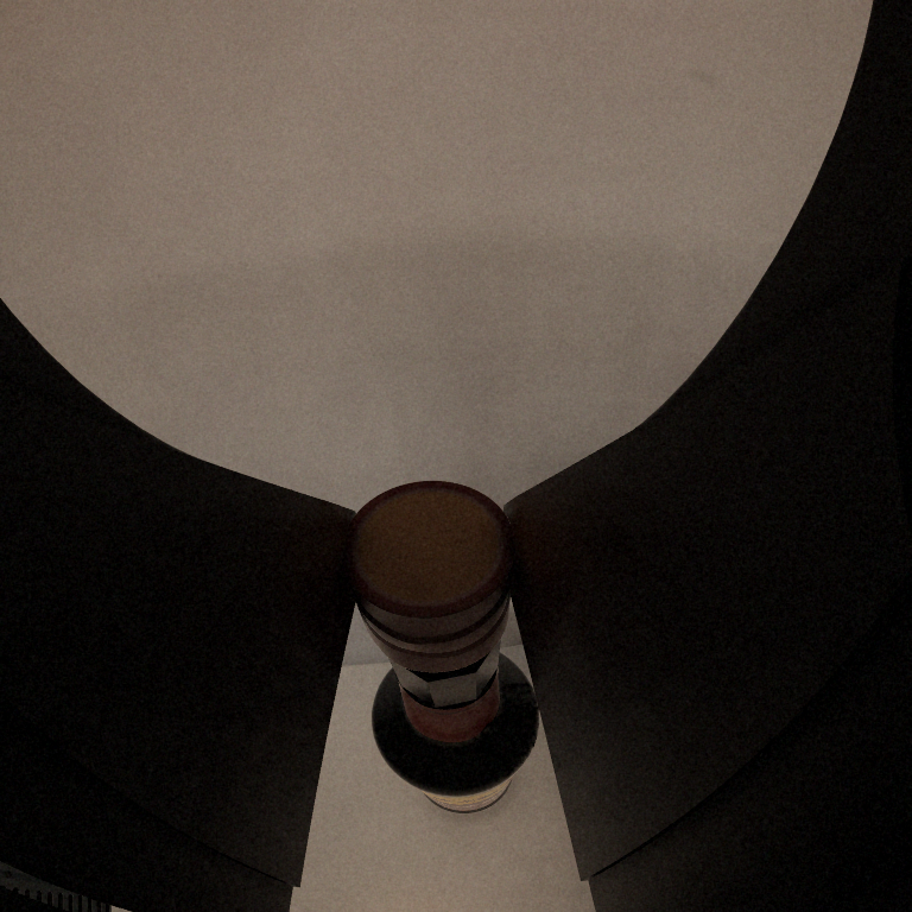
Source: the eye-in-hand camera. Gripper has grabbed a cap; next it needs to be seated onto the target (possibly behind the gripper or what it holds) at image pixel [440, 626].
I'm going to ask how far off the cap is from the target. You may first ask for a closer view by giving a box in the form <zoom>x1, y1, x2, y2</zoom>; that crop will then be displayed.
<zoom>310, 460, 570, 720</zoom>
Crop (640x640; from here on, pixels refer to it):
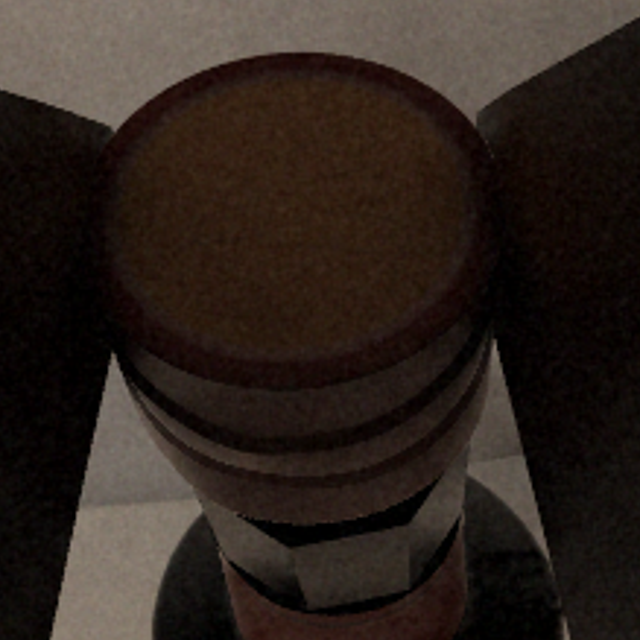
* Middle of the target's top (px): (321, 411)
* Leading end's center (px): (311, 368)
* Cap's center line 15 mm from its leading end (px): (297, 273)
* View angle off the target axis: 26°
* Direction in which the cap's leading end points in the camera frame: [0.04, 0.76, 0.65]
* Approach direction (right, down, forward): [0.04, 0.72, 0.69]
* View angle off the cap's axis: 31°
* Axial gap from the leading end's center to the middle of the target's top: 3.7 mm
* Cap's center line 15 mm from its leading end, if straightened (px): (297, 281)
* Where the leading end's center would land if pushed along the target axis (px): (314, 387)
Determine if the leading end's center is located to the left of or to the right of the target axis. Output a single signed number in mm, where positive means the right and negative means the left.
-0.3
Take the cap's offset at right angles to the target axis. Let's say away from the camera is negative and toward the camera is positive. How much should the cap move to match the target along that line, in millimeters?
+2.6 mm
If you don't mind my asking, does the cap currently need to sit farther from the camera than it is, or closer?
closer
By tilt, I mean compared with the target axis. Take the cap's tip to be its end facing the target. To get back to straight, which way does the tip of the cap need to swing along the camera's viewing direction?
Away from the camera
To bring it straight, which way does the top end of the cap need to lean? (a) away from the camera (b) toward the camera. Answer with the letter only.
b
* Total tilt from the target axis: 3°
